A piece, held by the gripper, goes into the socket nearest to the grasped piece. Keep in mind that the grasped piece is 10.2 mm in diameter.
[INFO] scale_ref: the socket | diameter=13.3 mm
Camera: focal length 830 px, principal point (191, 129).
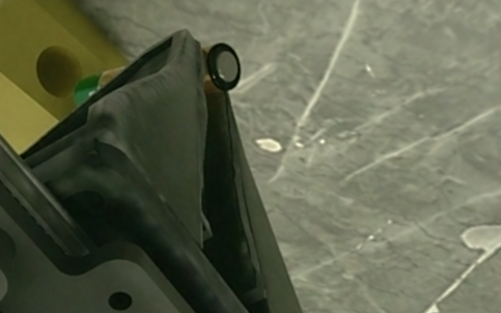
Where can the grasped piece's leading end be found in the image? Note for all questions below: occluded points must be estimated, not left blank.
(86, 98)
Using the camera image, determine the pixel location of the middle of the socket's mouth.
(59, 71)
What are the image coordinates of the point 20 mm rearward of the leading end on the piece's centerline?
(144, 84)
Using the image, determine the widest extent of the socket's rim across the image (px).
54
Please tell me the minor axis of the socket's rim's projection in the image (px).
44
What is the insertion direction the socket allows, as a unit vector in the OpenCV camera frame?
[-0.64, 0.16, 0.75]
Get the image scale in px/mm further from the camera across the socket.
3.4
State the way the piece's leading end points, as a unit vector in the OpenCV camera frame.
[-0.74, 0.12, 0.66]
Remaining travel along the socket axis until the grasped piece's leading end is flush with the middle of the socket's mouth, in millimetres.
7.7 mm
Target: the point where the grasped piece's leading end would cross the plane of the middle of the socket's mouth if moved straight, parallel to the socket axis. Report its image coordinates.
(69, 104)
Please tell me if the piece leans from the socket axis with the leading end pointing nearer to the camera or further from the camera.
nearer
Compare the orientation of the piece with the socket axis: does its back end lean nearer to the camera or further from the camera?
further
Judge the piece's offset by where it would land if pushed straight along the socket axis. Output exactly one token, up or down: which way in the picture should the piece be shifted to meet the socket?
up
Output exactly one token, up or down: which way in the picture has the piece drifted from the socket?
down
